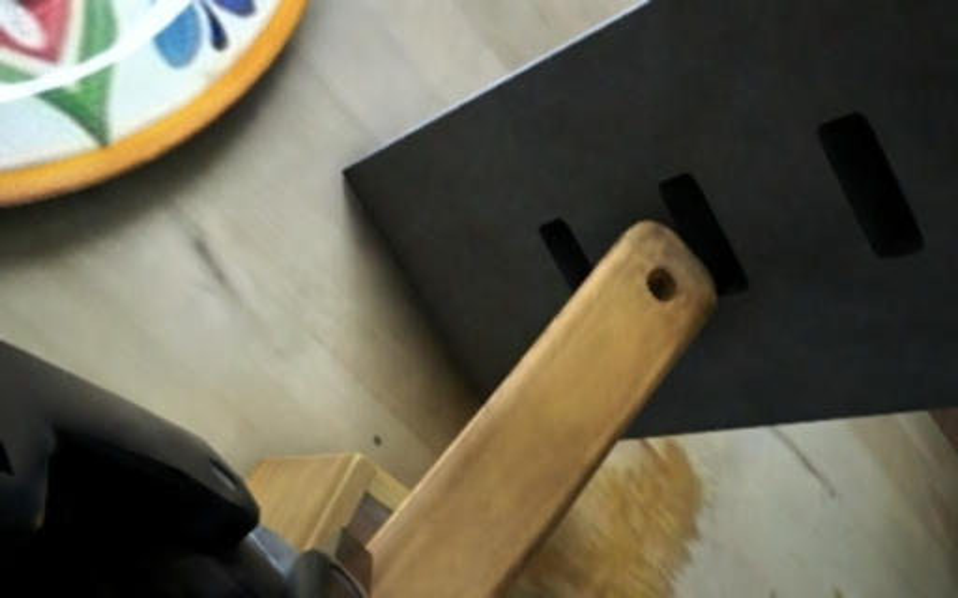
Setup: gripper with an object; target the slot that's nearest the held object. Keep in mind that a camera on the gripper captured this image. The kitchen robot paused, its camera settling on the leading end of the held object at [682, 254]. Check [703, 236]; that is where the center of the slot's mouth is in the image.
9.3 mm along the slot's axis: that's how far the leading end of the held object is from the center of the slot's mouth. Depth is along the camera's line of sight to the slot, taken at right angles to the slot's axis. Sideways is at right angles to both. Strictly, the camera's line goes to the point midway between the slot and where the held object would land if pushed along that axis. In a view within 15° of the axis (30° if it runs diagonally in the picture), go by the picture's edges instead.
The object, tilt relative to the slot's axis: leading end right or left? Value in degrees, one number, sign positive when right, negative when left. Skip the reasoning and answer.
-4

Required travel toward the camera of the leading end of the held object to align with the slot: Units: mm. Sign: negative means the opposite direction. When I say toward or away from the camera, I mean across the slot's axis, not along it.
0.5

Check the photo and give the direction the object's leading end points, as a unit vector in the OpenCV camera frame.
[0.55, -0.55, 0.63]

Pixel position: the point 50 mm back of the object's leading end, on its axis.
[578, 384]

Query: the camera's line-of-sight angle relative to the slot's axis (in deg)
40°

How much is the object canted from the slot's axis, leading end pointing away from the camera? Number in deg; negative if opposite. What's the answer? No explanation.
0

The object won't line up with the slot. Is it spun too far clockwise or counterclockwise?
It's spun 15° too far counterclockwise.

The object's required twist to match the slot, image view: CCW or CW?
CW

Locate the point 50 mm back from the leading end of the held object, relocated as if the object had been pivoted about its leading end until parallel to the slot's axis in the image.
[564, 372]

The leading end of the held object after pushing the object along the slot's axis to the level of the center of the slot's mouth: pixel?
[700, 236]
